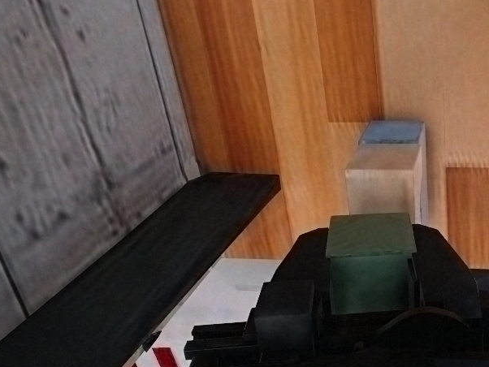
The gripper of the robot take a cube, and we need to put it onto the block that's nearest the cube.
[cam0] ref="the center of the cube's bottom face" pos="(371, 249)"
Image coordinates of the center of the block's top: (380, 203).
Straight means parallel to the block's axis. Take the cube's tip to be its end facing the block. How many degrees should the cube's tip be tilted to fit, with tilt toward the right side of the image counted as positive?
11°
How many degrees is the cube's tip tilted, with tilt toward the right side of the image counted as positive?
-11°
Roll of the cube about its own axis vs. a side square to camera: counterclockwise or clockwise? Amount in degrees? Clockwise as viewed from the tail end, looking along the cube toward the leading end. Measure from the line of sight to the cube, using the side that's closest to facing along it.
Counterclockwise, 1°
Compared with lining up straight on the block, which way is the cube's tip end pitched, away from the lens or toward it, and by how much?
Away from the lens, 9°
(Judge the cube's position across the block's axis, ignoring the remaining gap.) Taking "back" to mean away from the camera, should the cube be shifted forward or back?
forward
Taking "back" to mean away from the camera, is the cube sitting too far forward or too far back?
too far back
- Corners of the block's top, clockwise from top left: (343, 169), (413, 170), (416, 236), (350, 234)
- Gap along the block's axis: 31.4 mm
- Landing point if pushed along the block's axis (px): (386, 208)
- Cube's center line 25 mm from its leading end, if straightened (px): (355, 292)
